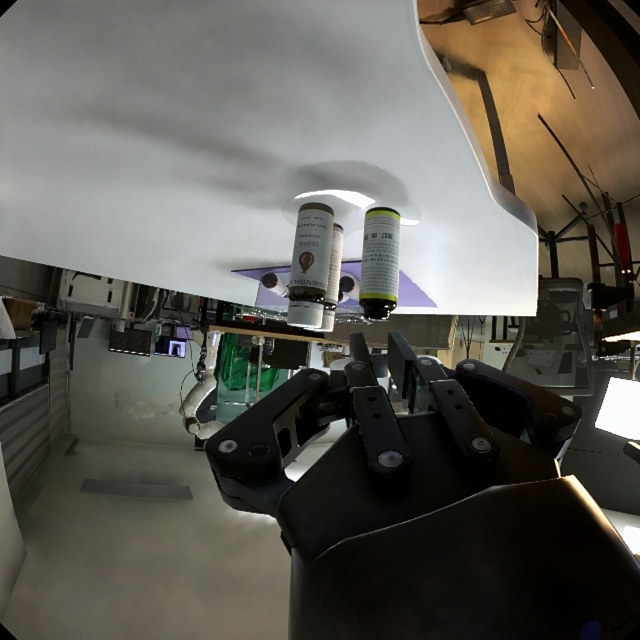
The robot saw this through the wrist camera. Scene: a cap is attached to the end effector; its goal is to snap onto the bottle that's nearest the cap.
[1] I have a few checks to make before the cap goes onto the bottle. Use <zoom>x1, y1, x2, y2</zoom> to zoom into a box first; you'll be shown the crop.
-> <zoom>330, 280, 430, 380</zoom>
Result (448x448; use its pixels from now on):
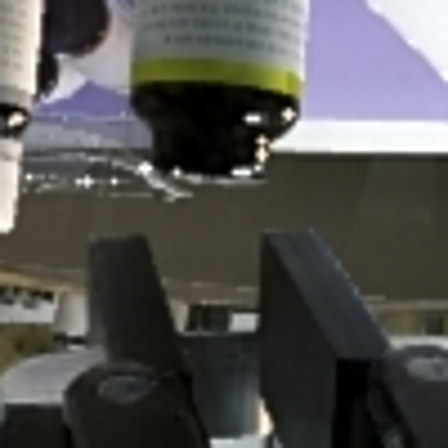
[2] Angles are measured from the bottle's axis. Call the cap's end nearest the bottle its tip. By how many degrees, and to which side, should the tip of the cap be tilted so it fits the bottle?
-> 7.2° to the right
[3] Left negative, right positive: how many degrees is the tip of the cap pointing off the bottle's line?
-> -7.2°
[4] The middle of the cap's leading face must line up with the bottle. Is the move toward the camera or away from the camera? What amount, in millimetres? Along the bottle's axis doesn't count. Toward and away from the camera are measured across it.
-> Hard to tell from this view: somewhere between 7.0 mm toward and 18.0 mm away. I'd look again from closer, or from another side.
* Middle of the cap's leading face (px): (191, 332)
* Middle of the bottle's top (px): (208, 177)
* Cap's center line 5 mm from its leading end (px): (192, 369)
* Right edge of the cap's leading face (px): (271, 329)
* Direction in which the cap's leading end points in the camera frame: [-0.02, -0.99, 0.10]
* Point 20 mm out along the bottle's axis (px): (195, 325)
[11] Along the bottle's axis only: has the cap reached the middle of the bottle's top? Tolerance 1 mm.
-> No
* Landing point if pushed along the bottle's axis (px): (205, 175)
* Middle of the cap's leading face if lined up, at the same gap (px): (194, 332)
